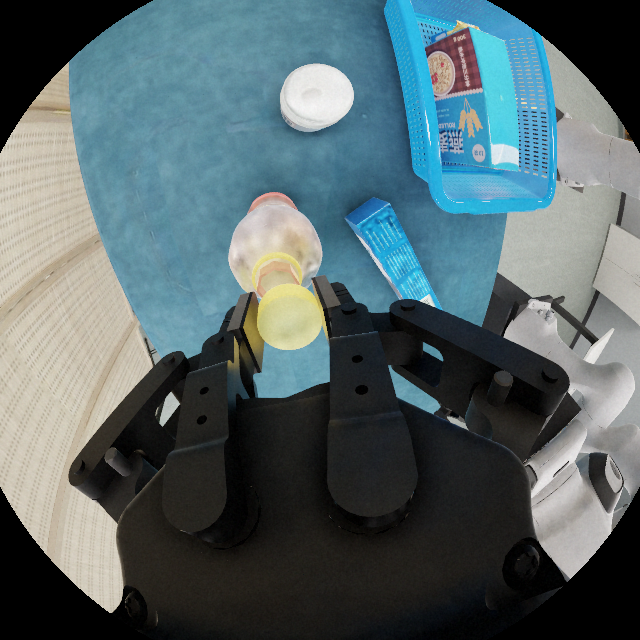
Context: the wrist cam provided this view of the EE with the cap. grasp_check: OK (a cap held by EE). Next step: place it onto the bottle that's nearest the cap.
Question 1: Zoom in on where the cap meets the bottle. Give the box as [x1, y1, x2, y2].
[220, 240, 340, 360]
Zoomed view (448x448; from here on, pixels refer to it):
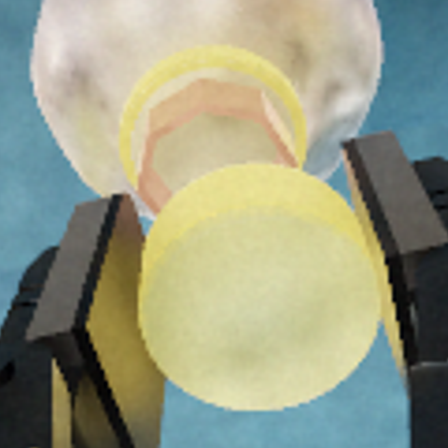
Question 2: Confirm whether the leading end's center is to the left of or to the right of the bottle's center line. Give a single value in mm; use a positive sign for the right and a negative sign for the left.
3.9
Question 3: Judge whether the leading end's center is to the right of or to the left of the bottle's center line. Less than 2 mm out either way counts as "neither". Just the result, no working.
right
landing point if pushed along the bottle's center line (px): (244, 193)
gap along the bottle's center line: 19.1 mm
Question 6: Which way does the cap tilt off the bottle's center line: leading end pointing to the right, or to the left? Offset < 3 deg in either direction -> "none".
none
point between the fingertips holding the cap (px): (252, 251)
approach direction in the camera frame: [-0.19, -0.57, 0.80]
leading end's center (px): (254, 262)
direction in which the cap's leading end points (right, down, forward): [-0.17, -0.52, 0.84]
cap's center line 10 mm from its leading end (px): (259, 302)
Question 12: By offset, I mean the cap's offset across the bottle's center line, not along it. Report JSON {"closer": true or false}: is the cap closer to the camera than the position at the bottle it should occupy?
{"closer": false}
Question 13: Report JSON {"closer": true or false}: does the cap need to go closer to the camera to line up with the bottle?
{"closer": true}
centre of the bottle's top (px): (216, 177)
